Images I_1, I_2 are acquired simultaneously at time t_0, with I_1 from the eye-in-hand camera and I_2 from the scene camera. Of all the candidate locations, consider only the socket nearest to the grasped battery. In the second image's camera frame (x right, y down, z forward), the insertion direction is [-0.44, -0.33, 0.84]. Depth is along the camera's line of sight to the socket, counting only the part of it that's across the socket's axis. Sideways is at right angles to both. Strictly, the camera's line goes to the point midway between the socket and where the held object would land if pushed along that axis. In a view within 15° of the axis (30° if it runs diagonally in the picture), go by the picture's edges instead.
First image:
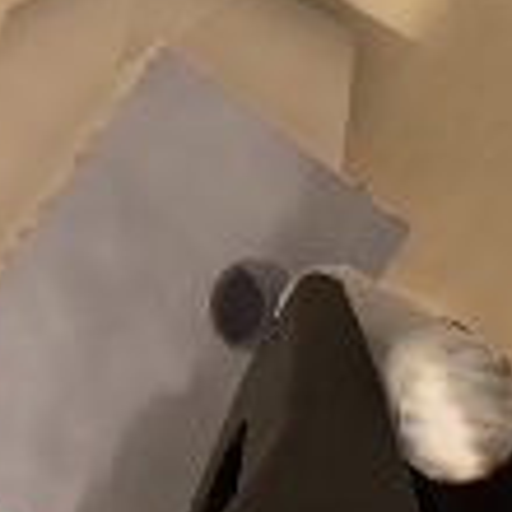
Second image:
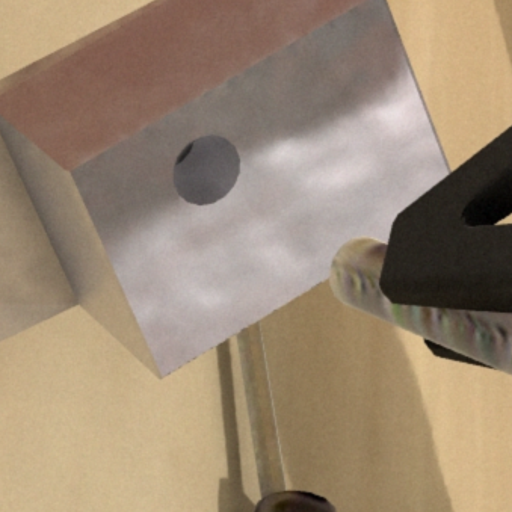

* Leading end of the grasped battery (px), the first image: (324, 314)
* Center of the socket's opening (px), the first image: (254, 305)
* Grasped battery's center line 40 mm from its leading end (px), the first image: (445, 400)
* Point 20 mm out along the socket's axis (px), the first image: (300, 304)
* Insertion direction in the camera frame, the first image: [-0.28, 0.22, 0.93]
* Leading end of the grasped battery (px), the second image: (352, 268)
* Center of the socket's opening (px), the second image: (206, 170)
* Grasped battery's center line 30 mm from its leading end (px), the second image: (480, 320)
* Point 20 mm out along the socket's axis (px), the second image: (263, 213)
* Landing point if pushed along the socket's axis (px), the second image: (229, 174)
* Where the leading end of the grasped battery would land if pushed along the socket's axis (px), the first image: (223, 314)

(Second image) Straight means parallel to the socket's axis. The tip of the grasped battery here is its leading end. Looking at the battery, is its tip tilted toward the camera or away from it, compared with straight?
toward

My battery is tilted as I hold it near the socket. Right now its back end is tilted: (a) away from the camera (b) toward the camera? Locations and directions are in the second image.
a

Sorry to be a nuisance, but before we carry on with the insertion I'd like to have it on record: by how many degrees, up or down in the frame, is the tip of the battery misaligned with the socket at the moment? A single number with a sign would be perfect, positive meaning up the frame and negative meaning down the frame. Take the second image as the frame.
-9°

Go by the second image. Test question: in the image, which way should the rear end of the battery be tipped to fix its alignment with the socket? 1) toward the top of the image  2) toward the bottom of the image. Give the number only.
2

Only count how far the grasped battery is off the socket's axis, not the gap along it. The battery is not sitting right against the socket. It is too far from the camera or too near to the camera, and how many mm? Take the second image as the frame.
Too far from the camera, by 3.7 mm.

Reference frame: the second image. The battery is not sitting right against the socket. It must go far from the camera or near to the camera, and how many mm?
Near to the camera, by 3.7 mm.

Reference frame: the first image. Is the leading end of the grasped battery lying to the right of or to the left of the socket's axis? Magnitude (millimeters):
Left, 3.9 mm

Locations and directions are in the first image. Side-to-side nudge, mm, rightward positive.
3.9 mm
